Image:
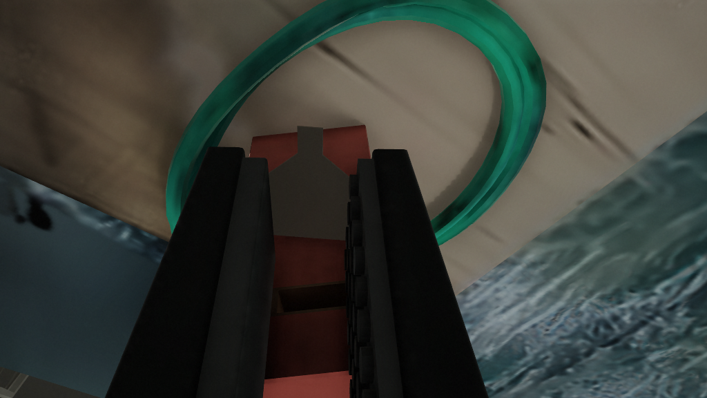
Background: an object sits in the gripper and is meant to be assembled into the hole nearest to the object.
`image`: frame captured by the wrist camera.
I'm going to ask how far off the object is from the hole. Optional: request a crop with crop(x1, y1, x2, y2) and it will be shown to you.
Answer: crop(220, 110, 470, 360)
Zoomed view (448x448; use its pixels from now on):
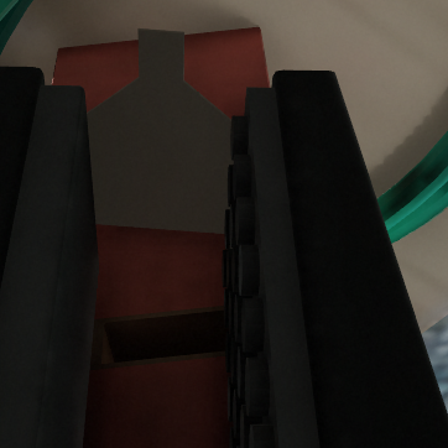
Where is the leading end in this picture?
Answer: (159, 243)
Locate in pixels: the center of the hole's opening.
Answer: (174, 335)
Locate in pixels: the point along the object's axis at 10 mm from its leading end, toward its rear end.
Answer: (158, 148)
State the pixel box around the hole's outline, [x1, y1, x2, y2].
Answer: [101, 307, 248, 364]
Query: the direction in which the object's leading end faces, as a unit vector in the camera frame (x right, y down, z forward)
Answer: [-0.05, 0.76, 0.64]
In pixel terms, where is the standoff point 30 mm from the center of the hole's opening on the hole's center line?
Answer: (117, 52)
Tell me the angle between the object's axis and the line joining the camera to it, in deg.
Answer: 44
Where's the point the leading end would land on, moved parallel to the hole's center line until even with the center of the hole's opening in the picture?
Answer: (177, 334)
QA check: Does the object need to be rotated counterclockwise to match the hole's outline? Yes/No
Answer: Yes
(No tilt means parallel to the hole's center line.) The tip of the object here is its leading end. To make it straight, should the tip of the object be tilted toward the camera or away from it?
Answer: The tip should be tilted 2° toward the camera.
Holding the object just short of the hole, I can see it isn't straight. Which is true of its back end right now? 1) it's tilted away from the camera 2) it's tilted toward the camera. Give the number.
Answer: 2
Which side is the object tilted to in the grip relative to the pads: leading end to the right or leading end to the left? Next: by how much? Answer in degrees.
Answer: 0 degrees
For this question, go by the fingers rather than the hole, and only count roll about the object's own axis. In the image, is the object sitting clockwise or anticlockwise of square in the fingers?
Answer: clockwise
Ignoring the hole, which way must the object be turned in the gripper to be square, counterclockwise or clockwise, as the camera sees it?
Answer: It must be turned counterclockwise in the gripper.
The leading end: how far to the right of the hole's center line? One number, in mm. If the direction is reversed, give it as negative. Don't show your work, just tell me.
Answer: 0
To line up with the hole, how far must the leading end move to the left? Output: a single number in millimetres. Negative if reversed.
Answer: 0
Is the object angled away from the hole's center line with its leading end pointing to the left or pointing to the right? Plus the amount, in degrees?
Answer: 8 degrees left
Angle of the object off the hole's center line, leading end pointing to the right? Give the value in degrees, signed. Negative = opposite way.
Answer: -8
